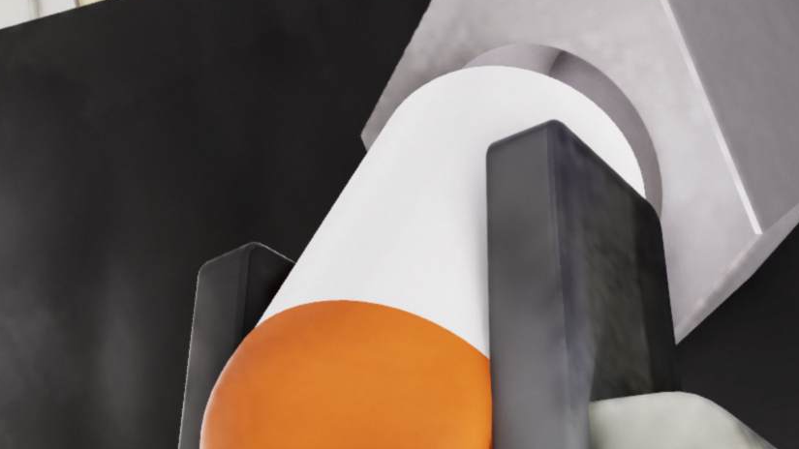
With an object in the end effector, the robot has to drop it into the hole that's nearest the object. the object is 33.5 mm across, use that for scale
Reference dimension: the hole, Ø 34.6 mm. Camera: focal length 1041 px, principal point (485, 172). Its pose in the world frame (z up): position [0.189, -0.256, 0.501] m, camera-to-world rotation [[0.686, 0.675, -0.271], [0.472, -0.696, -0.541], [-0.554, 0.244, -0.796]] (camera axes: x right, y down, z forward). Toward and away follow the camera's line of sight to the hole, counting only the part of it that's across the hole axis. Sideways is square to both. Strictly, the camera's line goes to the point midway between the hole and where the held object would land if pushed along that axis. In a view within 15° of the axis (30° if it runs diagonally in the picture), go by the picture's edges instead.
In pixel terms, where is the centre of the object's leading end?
(508, 191)
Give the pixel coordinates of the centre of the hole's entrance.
(536, 179)
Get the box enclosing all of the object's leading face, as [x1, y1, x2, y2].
[378, 63, 646, 306]
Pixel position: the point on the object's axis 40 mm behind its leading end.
(398, 406)
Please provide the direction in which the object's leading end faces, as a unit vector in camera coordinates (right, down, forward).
[0.26, -0.46, 0.85]
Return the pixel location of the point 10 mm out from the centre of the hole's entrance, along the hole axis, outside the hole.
(492, 200)
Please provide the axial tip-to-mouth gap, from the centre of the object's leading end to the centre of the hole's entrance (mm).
6.6 mm
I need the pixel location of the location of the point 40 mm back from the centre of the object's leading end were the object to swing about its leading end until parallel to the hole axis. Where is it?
(272, 305)
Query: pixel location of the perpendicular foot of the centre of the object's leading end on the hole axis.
(508, 193)
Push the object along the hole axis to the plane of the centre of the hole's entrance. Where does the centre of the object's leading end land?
(536, 178)
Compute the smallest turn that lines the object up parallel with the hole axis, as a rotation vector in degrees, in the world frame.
[1, -21, 0]
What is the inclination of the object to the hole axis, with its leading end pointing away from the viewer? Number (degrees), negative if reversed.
+10
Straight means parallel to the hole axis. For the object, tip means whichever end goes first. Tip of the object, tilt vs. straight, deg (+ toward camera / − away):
-10°
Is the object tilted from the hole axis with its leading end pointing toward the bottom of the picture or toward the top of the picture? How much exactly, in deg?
up, 19°
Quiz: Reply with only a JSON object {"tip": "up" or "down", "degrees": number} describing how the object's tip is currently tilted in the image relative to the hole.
{"tip": "up", "degrees": 19}
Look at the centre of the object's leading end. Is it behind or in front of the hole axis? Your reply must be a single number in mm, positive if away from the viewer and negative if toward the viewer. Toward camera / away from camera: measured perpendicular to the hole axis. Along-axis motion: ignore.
-0.2
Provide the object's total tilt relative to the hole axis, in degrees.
21°
